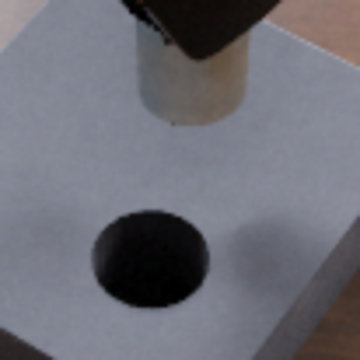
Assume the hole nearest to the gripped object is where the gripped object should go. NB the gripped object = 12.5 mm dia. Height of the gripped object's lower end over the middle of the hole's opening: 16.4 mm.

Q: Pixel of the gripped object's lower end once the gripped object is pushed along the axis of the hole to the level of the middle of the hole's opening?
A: (186, 186)
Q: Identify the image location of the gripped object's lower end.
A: (192, 90)
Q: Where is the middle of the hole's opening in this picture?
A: (150, 258)
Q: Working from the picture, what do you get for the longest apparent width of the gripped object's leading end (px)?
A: 108 px
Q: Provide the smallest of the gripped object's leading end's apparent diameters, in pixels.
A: 78 px
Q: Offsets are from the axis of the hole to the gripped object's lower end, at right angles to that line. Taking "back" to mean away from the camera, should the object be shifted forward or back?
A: forward
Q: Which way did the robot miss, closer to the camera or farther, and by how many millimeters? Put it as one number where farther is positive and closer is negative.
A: +11.3 mm
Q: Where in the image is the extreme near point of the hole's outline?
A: (148, 308)
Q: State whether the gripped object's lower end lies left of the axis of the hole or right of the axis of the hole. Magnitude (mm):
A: right, 4.2 mm
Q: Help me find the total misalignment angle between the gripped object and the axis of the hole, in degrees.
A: 4 deg
